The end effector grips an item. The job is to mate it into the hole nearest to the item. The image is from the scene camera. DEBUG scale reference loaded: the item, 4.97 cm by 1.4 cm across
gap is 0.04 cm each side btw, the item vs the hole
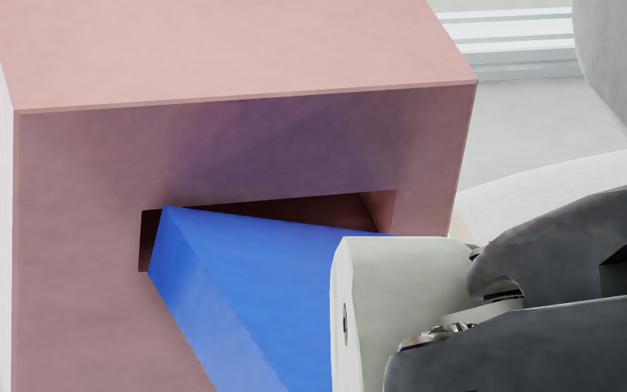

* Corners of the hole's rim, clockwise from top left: (141, 210), (397, 189), (386, 249), (137, 272)

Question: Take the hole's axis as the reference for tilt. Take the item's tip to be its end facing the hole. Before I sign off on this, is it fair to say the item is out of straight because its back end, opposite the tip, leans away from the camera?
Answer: No

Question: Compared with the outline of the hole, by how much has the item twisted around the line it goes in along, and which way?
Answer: Clockwise, 13°.

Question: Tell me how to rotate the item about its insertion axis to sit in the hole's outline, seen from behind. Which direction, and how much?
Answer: Counterclockwise, 13 degrees
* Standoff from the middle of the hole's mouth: 7.1 mm

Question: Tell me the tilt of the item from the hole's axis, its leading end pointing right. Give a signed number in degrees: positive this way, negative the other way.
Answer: -7

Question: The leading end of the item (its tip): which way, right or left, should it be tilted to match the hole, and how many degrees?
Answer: Right, 7°
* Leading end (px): (279, 255)
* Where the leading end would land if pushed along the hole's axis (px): (269, 232)
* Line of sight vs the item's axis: 29°
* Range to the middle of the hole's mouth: 32.8 cm
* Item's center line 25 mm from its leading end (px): (322, 309)
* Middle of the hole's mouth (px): (268, 230)
